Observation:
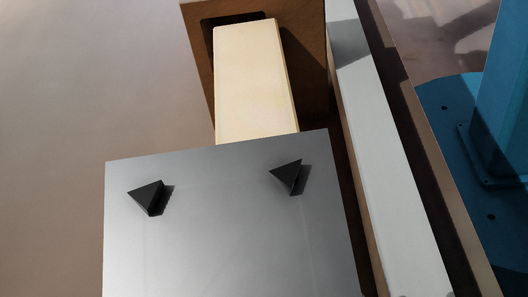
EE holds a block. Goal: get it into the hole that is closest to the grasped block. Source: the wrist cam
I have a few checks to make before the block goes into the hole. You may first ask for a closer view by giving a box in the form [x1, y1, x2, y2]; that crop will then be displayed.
[130, 0, 330, 200]
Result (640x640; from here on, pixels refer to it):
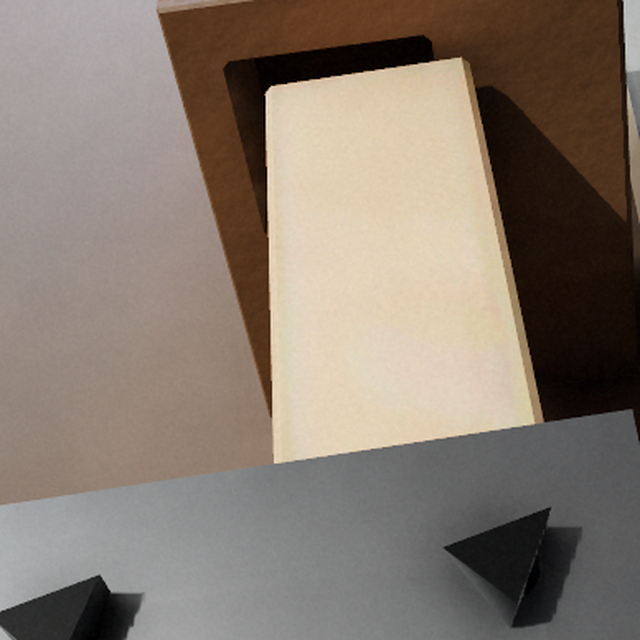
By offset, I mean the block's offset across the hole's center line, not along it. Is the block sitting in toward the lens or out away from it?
out
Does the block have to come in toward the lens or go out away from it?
in
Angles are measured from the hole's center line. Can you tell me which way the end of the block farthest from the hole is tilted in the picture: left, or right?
Right
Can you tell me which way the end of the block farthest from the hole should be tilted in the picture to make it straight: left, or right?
Left
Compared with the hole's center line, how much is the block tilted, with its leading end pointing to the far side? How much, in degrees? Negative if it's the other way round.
-2
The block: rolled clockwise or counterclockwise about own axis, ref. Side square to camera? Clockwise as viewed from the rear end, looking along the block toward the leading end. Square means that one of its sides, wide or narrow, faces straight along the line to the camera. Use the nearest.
counterclockwise
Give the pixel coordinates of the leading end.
(380, 157)
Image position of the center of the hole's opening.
(343, 141)
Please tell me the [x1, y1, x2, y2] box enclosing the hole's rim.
[221, 33, 455, 238]
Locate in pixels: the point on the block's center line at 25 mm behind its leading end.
(390, 246)
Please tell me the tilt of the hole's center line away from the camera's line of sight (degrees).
31
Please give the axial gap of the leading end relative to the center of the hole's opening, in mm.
2.8
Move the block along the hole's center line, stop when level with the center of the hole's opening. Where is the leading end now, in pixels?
(380, 148)
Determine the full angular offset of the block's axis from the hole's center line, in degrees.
4
